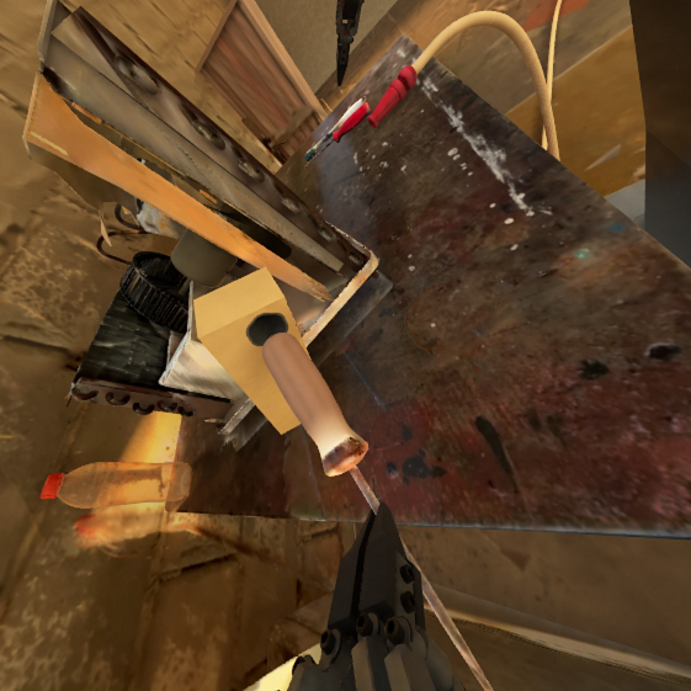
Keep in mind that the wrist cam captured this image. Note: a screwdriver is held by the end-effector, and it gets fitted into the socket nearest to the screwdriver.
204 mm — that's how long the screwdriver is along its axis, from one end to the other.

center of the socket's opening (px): (267, 330)
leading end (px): (274, 340)
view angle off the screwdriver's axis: 60 deg
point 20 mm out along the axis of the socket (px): (274, 344)
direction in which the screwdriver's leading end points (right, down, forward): [-0.52, -0.72, 0.47]
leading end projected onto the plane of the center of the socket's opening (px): (269, 328)

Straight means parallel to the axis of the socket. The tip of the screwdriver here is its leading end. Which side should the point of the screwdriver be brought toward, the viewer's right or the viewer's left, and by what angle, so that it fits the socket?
The viewer's right, 6°

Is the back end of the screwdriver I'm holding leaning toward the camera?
No.

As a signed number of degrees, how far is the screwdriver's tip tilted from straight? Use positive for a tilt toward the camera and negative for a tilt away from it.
+17°
